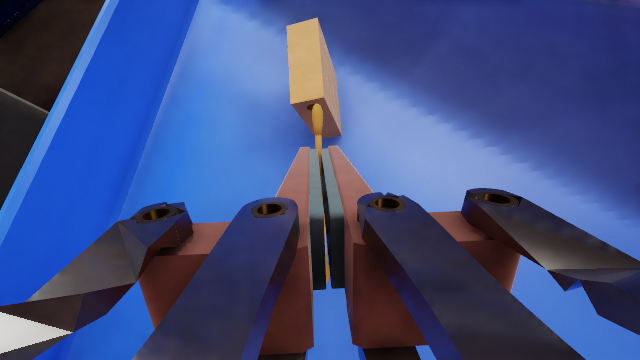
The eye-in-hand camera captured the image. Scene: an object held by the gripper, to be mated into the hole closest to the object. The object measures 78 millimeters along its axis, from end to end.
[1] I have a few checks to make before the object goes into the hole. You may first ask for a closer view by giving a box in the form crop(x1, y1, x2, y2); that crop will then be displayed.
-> crop(260, 50, 380, 170)
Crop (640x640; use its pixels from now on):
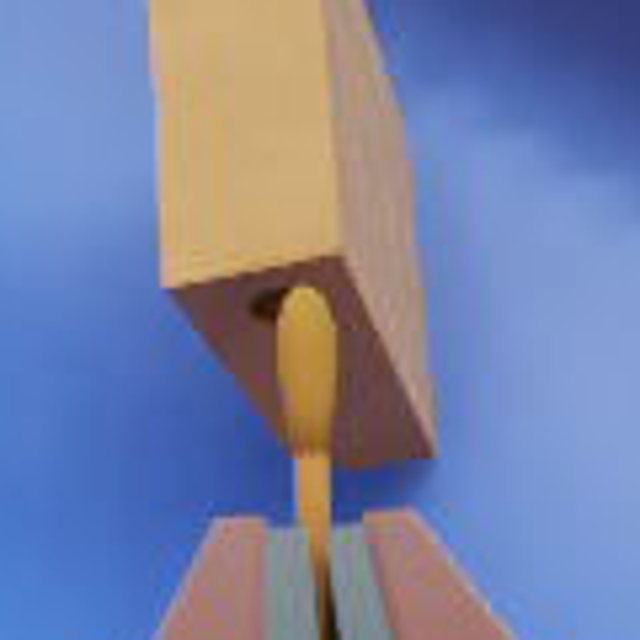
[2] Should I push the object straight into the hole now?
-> Not yet. Swing the object's rear end 15° toward the viewer, pivoting on its leading end. Shift the object 2 mm to the left and 9 mm away from the viewer. Then guide it straight in.
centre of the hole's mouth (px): (284, 305)
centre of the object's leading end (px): (303, 287)
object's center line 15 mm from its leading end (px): (311, 476)
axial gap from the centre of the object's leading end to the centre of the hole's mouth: 3 mm
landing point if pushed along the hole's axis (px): (300, 251)
